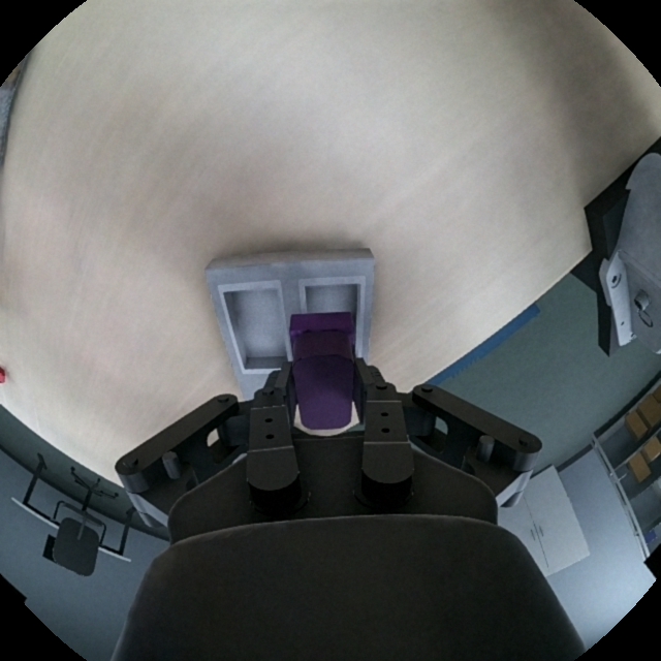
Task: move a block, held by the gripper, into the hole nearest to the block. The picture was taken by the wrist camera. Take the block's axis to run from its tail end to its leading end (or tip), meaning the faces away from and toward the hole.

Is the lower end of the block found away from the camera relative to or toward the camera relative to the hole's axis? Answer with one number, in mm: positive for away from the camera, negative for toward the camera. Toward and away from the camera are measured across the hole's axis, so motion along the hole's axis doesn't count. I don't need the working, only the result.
+2.5
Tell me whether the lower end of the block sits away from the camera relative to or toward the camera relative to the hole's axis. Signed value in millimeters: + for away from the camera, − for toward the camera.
+2.5
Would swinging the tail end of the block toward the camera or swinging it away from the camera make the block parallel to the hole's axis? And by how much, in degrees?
toward, 1.2°
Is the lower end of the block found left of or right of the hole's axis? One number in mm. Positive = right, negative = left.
-7.6
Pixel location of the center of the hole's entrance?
(333, 329)
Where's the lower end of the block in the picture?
(322, 356)
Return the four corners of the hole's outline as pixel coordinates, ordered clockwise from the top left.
(303, 286), (361, 283), (357, 364), (310, 367)
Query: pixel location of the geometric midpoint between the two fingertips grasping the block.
(324, 380)
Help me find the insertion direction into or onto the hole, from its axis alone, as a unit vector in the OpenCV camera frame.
[-0.05, -0.59, 0.80]
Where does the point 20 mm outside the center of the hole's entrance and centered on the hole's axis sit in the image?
(335, 349)
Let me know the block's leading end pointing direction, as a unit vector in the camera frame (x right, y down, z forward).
[-0.06, -0.61, 0.79]
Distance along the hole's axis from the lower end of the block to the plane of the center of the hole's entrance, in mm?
22.5 mm
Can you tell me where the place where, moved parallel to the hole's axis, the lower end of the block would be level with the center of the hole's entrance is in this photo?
(321, 333)
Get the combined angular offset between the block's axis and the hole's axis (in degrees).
1.3°
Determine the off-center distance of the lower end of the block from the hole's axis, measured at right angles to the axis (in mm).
8.0 mm
